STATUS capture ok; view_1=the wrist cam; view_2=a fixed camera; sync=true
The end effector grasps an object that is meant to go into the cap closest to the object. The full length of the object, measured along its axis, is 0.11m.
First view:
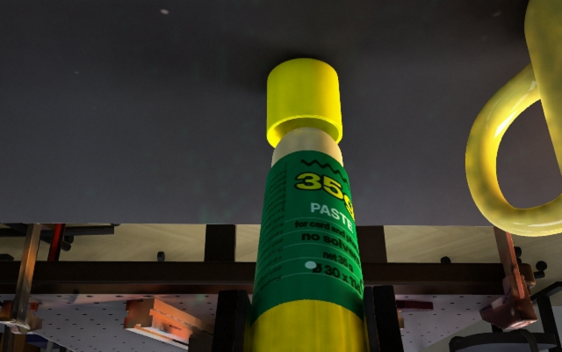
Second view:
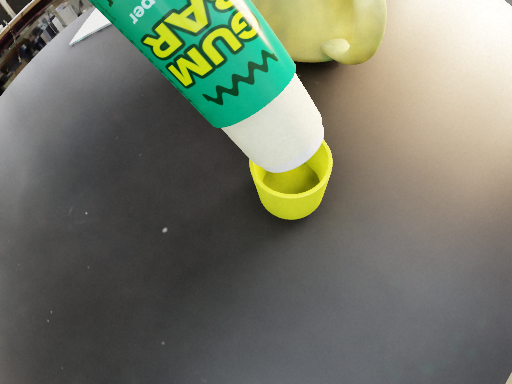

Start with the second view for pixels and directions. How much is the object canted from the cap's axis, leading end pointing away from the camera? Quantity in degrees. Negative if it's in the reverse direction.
-16
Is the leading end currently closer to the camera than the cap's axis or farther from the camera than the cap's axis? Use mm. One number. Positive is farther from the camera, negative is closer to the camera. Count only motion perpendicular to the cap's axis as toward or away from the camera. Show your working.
The second view: leading end at (291,144), cap at (290,158)
The first view: leading end at (306,154), cap at (304,136)
Let g be the gap along the axis, d the offset away from the second view's camera, and s the offset to the right in the second view
s ≈ 0.1 mm
In the second view it looks 4.9 mm out along the axis: 0.5 g + 0.87 d = 4.9
In the first view it looks 7.3 mm out along the axis: 0.86 g - 0.25 d + 0.45 s = 7.3
Solving: g = 8.6 mm, d = 0.7 mm
So: 0.7
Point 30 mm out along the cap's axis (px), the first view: (307,204)
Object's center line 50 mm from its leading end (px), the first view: (307,232)
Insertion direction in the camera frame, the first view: [-0.01, -0.89, 0.45]
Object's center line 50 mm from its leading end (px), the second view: (190,19)
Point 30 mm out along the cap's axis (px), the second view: (289,102)
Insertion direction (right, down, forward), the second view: [0.13, 0.38, 0.92]
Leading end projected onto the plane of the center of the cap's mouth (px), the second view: (291,157)
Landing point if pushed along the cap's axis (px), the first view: (306,135)
